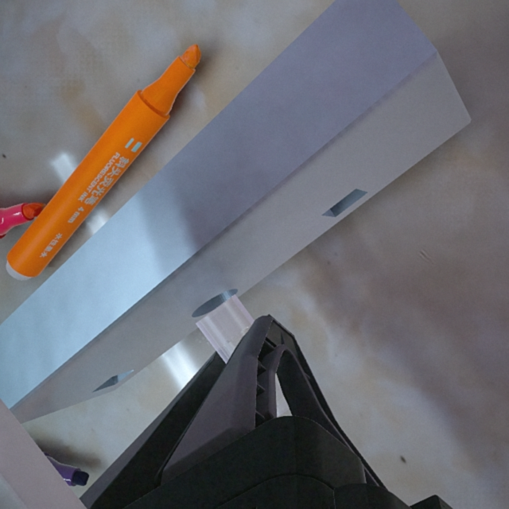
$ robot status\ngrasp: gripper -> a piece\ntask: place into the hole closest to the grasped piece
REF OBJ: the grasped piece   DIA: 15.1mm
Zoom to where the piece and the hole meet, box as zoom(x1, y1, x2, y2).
zoom(110, 230, 320, 440)
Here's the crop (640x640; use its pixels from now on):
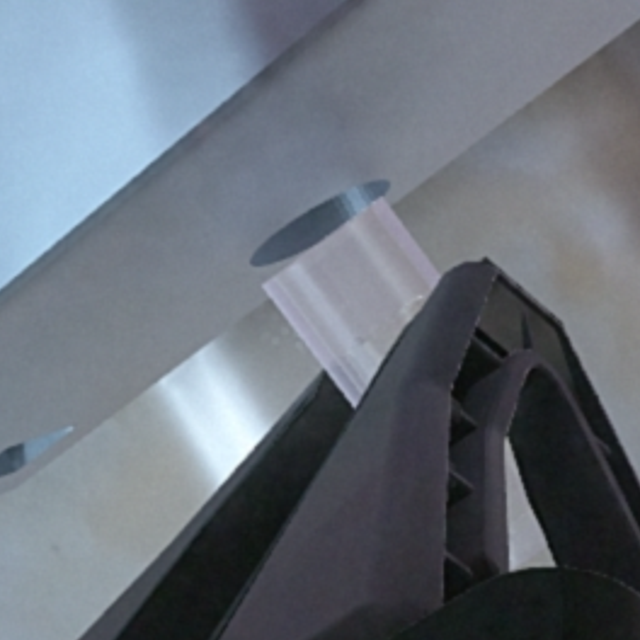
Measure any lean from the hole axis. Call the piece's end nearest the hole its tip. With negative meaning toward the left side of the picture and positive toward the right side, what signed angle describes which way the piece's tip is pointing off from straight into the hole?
-6°
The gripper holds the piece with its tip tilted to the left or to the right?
The tip is tilted to the left.
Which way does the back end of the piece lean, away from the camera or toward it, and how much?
Away from the camera, 12 degrees.
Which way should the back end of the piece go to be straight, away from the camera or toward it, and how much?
Toward the camera, 12 degrees.
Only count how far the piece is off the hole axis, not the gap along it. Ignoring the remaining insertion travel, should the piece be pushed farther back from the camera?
Yes.
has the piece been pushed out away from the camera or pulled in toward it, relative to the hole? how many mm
pulled in toward the camera, 3.8 mm
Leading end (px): [322, 240]
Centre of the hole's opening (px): [320, 223]
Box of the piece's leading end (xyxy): [261, 196, 381, 285]
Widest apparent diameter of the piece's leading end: 149 px
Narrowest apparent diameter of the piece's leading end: 2 px
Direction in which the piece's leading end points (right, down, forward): [-0.60, -0.80, 0.03]
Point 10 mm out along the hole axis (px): [368, 305]
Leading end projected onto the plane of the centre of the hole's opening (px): [310, 220]
